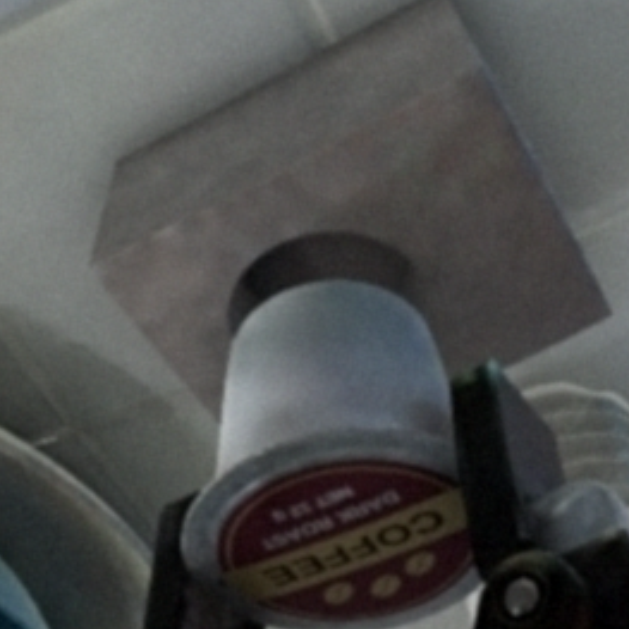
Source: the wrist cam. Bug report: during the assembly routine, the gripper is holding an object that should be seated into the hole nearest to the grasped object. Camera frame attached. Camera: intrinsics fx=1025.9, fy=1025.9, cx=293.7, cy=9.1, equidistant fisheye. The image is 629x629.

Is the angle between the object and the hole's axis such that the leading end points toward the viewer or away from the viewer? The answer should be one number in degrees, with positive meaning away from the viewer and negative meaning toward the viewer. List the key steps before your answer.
If it were straight, the object would be seen about 40° from end-on
It's seen about 41° from end-on
Its rear end leans 41 - 40 = 1° away from the viewer, so its leading end points toward the viewer
=> -1

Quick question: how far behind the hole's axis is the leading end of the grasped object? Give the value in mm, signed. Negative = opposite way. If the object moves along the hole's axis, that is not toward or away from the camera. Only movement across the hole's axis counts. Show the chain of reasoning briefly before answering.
Leading end at x=331, y=356, hole at x=329, y=316
Gap along the axis ≈ 20.1 mm
Pushed straight in, it lands at x=325, y=293
Its miss has a component of 23.1 px toward the viewer
Scale that way ≈ 3.92 px/mm
Offset = 23.1 / 3.92 = 5.9 mm
=> -5.9
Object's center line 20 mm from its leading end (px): x=339, y=431
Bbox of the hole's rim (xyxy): [228, 231, 430, 391]
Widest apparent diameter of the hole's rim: 202 px
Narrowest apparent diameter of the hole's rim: 159 px
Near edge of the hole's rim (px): x=321, y=231
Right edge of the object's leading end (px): x=431, y=345
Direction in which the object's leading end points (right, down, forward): [-0.04, -0.37, 0.93]
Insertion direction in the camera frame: [-0.03, -0.34, 0.94]
